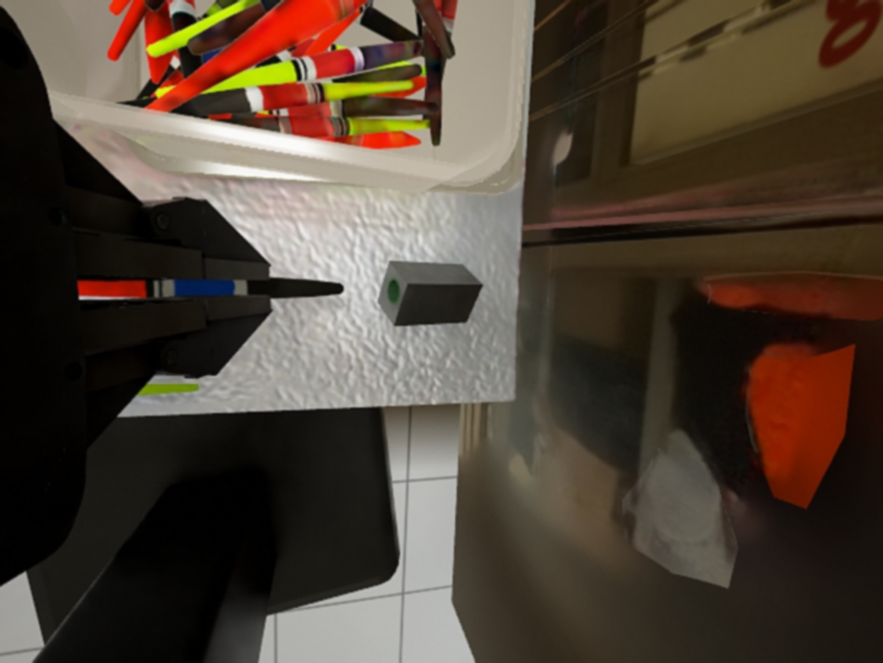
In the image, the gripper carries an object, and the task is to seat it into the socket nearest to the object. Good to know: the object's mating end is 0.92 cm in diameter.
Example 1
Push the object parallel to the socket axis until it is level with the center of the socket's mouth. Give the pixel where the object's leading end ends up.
(389, 288)
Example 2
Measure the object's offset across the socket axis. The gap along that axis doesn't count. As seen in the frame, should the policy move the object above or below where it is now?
Below
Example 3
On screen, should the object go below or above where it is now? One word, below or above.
below
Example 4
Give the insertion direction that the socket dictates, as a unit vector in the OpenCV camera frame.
[0.81, -0.05, 0.58]
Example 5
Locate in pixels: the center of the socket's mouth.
(393, 291)
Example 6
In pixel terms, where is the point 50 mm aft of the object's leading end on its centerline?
(222, 287)
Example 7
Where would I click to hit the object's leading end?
(342, 288)
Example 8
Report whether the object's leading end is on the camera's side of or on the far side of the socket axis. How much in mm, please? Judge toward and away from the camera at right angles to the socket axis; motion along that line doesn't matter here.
far side, 4.1 mm
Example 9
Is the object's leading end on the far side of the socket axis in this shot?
yes
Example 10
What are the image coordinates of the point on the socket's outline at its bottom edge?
(393, 302)
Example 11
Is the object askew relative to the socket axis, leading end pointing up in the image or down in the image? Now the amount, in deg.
0°
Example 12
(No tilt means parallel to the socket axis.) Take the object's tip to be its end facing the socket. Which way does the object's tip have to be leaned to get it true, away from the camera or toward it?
Toward
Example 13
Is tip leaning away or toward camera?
away
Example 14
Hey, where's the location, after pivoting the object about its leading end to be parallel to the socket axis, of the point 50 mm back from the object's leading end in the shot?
(220, 288)
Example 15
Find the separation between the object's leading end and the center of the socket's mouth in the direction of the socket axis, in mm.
24.3 mm
